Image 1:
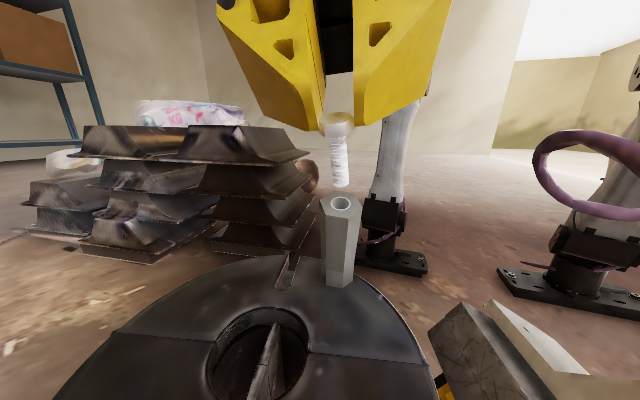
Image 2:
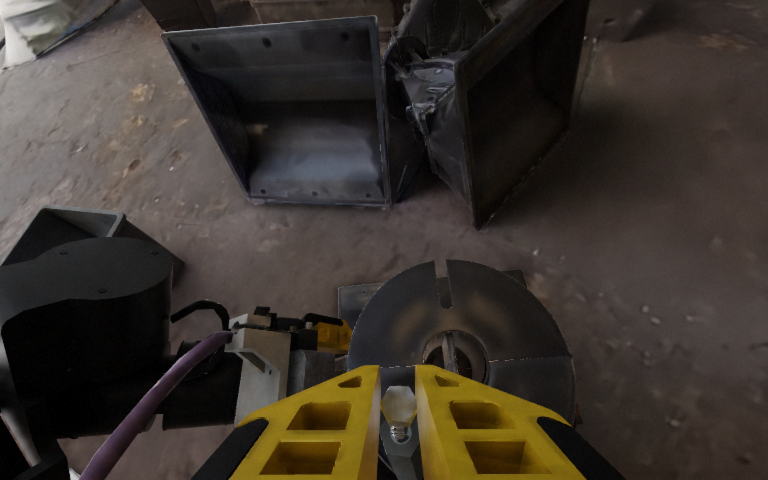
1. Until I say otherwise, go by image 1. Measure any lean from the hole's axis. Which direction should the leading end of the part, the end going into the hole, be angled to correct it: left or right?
left
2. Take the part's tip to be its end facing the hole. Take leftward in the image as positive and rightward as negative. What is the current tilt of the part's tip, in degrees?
-6.7°
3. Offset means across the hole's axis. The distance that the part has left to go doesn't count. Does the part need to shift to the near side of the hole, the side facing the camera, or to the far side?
near
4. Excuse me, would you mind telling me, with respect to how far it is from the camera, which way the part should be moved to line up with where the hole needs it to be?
Nearer the camera
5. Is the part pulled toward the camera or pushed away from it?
pushed
